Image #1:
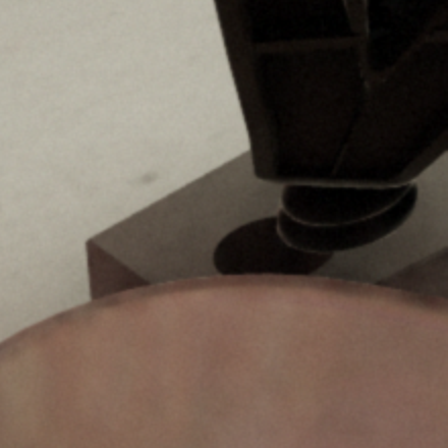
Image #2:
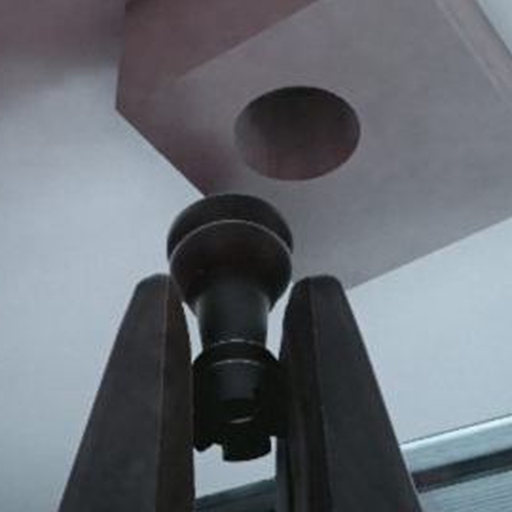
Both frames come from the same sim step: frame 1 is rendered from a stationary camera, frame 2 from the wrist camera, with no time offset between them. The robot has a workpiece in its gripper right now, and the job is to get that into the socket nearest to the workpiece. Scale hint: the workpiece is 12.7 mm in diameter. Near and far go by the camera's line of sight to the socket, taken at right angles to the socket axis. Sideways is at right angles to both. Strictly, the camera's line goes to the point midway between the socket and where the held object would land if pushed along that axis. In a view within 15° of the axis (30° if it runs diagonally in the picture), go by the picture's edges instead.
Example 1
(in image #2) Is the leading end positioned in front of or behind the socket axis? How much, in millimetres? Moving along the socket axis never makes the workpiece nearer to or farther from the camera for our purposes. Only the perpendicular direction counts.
5.4 mm behind

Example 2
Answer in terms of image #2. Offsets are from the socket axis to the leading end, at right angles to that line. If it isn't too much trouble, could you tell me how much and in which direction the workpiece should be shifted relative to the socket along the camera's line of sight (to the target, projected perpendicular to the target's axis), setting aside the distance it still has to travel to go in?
5.4 mm toward the camera

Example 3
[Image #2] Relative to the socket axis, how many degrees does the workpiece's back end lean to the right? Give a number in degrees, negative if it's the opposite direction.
1

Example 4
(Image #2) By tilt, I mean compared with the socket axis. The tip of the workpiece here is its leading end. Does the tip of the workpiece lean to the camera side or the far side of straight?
It leans to the far side, by 4°.

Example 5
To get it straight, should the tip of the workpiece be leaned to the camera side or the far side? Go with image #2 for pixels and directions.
Lean it 4° to the camera side.
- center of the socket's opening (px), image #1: (273, 249)
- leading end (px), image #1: (343, 217)
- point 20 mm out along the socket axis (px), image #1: (287, 103)
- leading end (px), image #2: (229, 237)
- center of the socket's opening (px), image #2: (296, 135)
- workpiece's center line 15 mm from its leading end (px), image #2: (234, 356)
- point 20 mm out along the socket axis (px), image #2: (312, 288)
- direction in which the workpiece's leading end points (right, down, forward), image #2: [-0.04, -0.56, 0.83]
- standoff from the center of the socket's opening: 8.6 mm
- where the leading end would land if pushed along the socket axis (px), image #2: (228, 177)
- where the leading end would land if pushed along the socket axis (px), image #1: (334, 277)

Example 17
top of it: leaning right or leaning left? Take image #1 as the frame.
left
